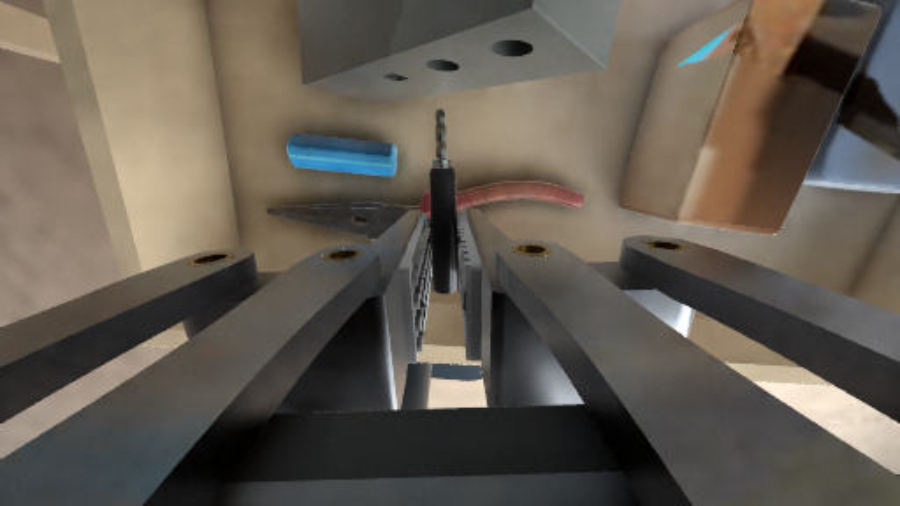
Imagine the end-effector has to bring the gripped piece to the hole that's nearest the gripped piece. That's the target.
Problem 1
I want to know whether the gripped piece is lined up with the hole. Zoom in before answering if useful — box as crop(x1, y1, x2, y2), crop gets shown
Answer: crop(360, 50, 550, 240)
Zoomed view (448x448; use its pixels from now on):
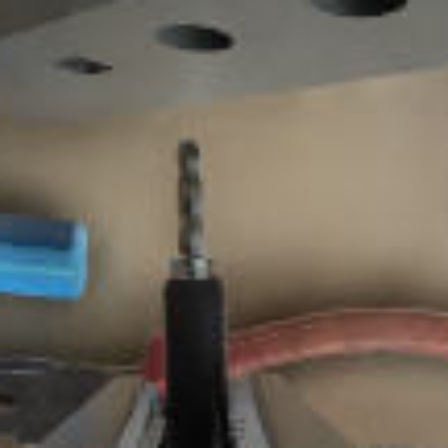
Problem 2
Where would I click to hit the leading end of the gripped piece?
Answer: (187, 140)
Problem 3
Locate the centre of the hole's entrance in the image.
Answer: (193, 39)
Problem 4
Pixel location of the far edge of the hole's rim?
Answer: (192, 51)
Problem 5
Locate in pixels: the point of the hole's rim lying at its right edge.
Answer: (234, 43)
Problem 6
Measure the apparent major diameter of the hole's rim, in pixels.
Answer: 82
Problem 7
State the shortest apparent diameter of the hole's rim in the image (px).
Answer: 26
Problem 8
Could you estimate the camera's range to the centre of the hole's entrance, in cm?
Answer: 9.5 cm
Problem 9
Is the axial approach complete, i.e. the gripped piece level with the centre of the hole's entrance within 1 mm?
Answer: No
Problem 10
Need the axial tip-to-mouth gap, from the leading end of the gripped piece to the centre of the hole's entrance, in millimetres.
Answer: 9.9
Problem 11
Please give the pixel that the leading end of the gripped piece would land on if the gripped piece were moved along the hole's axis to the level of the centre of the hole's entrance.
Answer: (193, 53)
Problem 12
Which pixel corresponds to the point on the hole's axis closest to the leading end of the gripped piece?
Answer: (187, 131)
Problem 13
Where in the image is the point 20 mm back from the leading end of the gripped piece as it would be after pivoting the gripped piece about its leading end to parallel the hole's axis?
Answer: (177, 298)
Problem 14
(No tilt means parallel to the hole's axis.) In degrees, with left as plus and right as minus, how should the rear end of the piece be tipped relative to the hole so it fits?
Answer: +6°
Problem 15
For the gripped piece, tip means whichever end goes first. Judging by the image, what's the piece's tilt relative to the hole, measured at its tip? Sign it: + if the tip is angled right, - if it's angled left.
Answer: -6°
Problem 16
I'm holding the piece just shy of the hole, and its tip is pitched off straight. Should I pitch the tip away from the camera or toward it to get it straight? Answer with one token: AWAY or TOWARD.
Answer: AWAY
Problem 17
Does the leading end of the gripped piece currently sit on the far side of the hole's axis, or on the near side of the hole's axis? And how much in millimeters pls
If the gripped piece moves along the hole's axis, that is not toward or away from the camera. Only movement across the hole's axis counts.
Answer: 5.6 mm to the far side
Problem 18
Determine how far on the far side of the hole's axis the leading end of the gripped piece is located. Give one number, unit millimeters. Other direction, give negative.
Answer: 5.6
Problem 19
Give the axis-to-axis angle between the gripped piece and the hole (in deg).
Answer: 8
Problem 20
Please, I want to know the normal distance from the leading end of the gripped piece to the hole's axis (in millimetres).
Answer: 5.6
